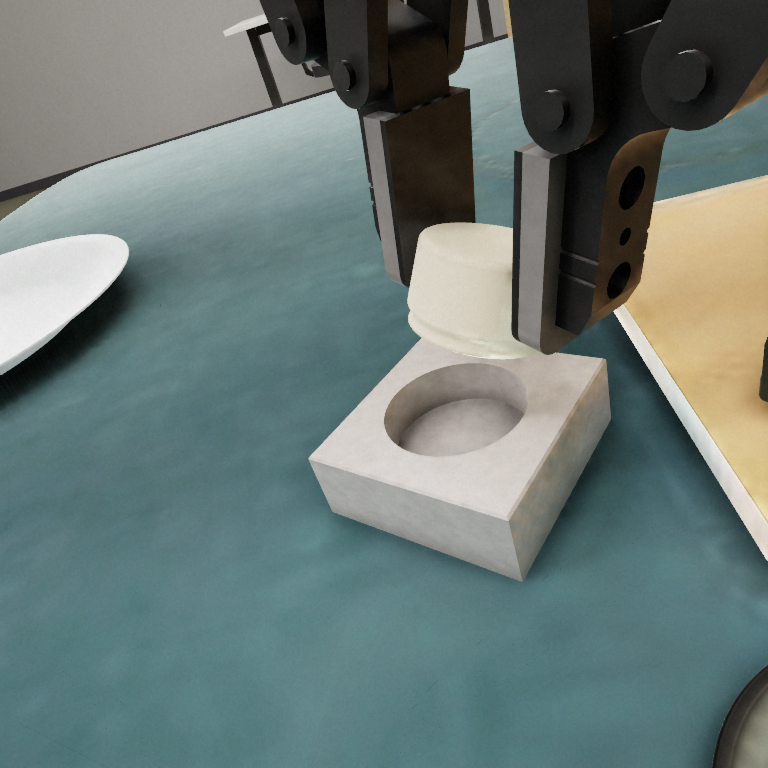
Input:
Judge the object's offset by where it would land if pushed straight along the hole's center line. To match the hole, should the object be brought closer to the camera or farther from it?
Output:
Closer
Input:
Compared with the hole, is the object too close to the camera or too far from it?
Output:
Too far
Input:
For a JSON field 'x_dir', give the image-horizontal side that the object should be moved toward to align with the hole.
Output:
left
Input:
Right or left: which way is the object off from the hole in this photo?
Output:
It's off to the right.
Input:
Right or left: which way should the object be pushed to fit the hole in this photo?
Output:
It should be pushed to the left.
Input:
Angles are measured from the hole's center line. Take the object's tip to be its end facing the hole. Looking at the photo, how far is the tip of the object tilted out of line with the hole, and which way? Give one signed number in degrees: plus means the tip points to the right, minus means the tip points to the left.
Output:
-21.2°
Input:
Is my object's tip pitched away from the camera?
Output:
No.
